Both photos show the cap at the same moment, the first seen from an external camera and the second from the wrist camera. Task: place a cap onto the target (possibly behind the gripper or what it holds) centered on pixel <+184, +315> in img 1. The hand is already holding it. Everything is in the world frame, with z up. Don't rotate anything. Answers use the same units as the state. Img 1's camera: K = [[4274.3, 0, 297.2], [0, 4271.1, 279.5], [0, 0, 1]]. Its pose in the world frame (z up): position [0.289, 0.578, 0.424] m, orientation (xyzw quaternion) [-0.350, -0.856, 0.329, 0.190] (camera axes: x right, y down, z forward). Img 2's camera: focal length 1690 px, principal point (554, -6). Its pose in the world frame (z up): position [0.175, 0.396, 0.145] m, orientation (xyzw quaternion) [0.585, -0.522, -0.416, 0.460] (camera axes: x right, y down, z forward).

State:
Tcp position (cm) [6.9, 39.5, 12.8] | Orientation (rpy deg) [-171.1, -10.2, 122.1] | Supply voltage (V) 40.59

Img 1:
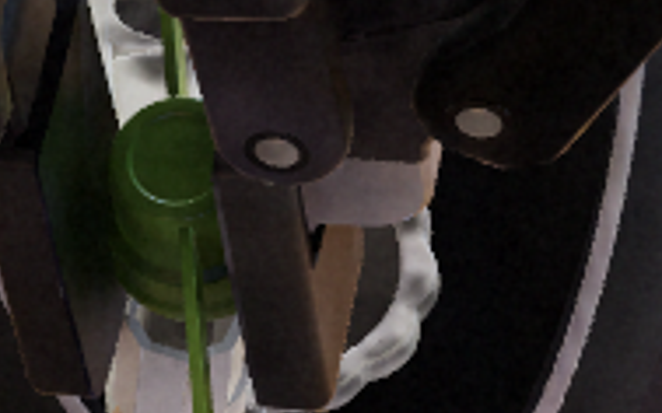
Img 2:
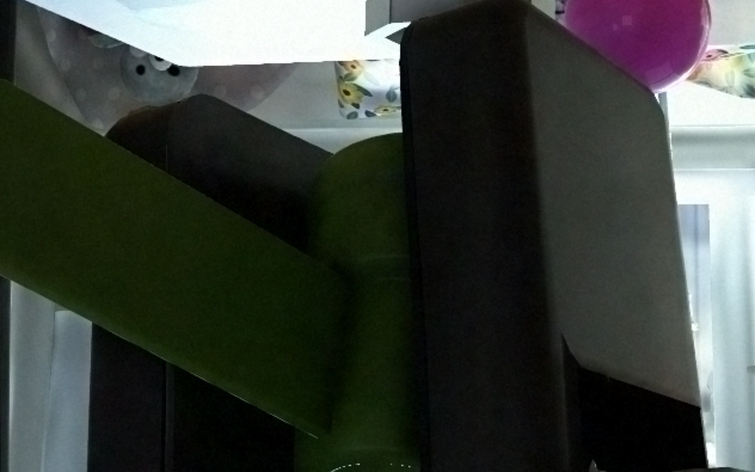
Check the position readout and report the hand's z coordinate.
12.8
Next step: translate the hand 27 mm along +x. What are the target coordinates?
[9.6, 39.5, 12.8]
